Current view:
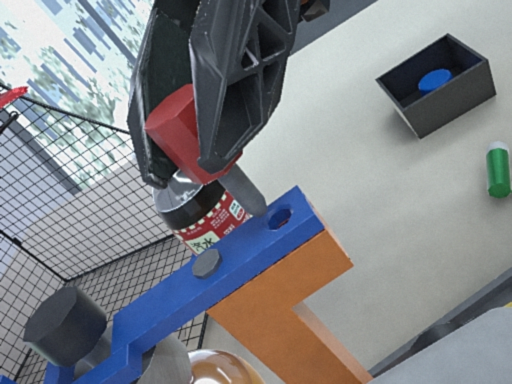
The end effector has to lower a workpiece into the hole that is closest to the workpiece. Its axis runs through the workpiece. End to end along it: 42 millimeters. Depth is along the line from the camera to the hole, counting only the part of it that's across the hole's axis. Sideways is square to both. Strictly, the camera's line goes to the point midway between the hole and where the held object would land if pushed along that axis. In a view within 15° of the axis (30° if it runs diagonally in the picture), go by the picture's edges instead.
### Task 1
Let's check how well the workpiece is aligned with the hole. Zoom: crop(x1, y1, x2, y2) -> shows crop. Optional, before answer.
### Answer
crop(200, 150, 330, 280)
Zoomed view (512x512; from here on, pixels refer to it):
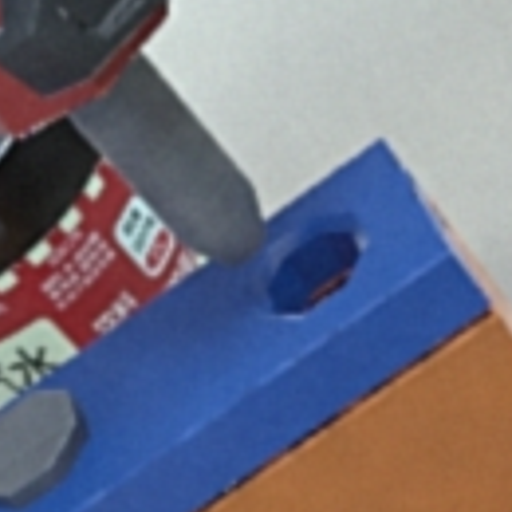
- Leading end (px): [246, 248]
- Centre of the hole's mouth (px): [306, 264]
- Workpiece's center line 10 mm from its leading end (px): [169, 159]
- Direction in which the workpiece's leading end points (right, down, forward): [0.56, 0.67, 0.49]
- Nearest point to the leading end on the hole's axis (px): [274, 225]
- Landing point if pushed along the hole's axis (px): [279, 287]
